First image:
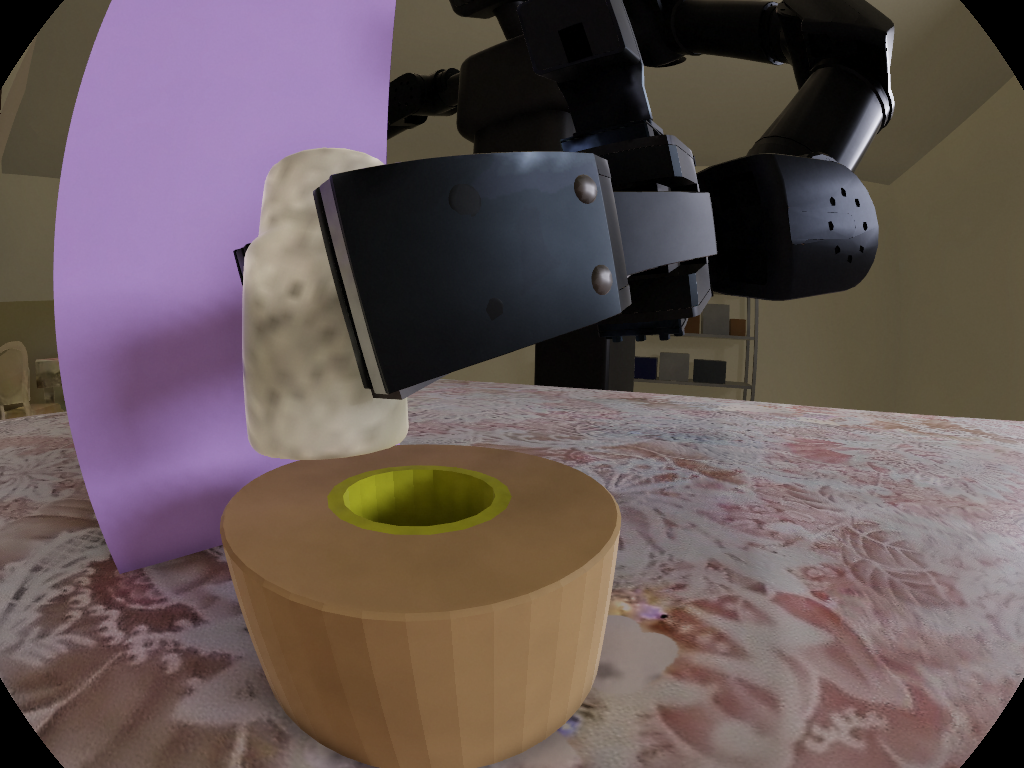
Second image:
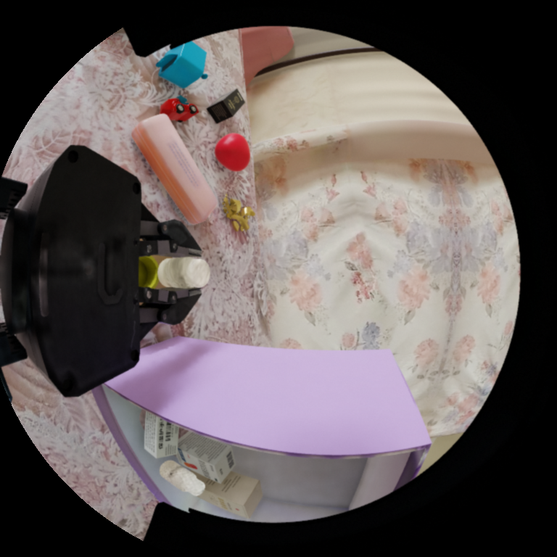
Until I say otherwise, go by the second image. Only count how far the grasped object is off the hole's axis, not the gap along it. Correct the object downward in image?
No

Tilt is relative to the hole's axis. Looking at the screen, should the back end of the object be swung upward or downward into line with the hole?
upward

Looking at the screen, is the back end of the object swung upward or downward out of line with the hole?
downward

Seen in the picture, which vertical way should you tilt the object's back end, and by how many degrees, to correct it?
Up, 4°

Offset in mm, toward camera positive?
-18.5 mm
